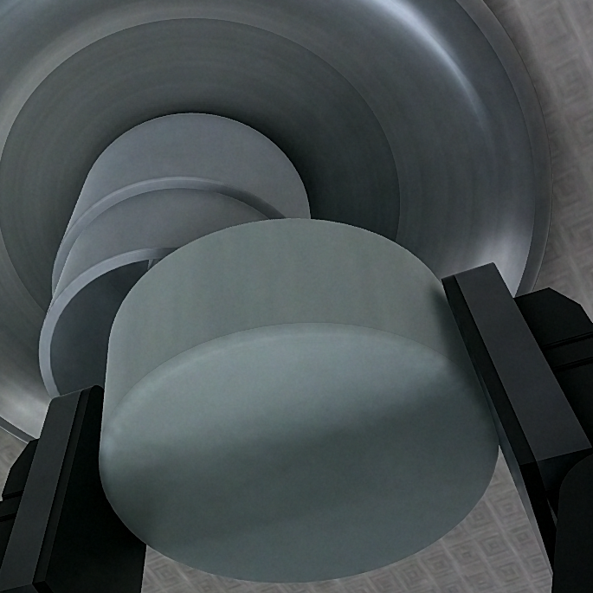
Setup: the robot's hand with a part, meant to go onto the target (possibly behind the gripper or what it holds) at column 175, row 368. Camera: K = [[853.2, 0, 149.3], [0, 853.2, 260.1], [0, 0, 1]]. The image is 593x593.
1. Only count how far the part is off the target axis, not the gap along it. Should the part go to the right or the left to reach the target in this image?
The left
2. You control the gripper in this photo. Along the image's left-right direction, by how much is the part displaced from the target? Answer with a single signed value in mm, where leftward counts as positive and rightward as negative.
-16.1 mm
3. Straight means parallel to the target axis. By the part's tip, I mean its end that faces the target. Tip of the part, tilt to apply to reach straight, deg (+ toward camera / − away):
-8°
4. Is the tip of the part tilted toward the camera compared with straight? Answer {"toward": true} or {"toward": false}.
{"toward": true}
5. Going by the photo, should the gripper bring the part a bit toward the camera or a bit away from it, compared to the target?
A bit away from the camera, 7.2 mm.
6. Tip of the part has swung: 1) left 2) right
1
